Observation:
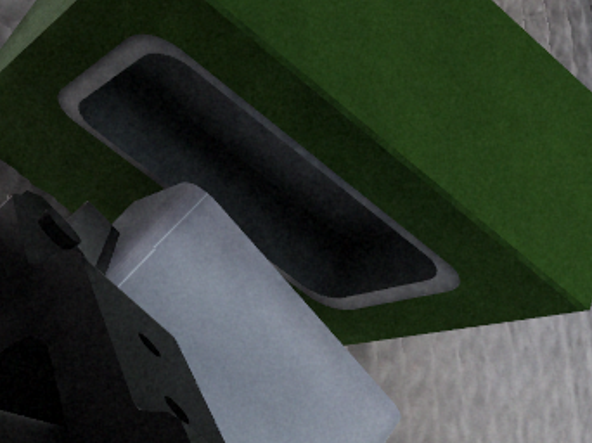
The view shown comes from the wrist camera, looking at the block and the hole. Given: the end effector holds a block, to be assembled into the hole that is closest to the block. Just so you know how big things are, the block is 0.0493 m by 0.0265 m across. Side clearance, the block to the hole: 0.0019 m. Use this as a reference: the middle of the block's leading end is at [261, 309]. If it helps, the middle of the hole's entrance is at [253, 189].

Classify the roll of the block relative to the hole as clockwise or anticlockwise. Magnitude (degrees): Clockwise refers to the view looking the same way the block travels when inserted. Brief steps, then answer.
Across its leading end, its midline runs from [156, 192] to [360, 420]
Matched to the hole, that would run from [157, 192] to [359, 420]
So it's rolled about 1° anticlockwise
Answer: 1° anticlockwise
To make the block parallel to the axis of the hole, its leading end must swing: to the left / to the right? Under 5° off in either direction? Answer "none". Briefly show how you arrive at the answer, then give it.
Leading end at [261, 309]
10 mm back along its center line: [221, 357]
If it were straight, that would be at [235, 366]
The difference has a component of 15.8 px to the left
At about 6.69 px/mm, that's 15.8 / 6.69 = 2.4 mm
Its back end leans asin(2.4 / 10) = 14° that way, so its leading end points to the right
Answer: left
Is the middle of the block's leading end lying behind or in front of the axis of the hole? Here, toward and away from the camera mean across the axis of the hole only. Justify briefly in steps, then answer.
Leading end at [261, 309], hole at [253, 189]
Gap along the axis ≈ 9.1 mm
Pushed straight in, it lands at [283, 260]
Its miss has a component of 50.5 px away from the viewer
Scale that way ≈ 2.9 px/mm
Offset = 50.5 / 2.9 = 17.4 mm
Answer: behind
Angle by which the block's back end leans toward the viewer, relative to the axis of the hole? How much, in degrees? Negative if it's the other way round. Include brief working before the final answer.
Leading end at [261, 309]
10 mm back along its center line: [221, 357]
If it were straight, that would be at [235, 366]
The difference has a component of 0.3 px toward the viewer
At about 2.17 px/mm, that's 0.3 / 2.17 = 0.1 mm
Its back end leans asin(0.1 / 10) = 1° that way, so its leading end points away from the viewer
Answer: 1
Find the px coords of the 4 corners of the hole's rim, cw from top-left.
[68, 110], [160, 43], [451, 275], [324, 301]
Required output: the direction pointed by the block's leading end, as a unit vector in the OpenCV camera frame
[0.61, -0.63, 0.49]
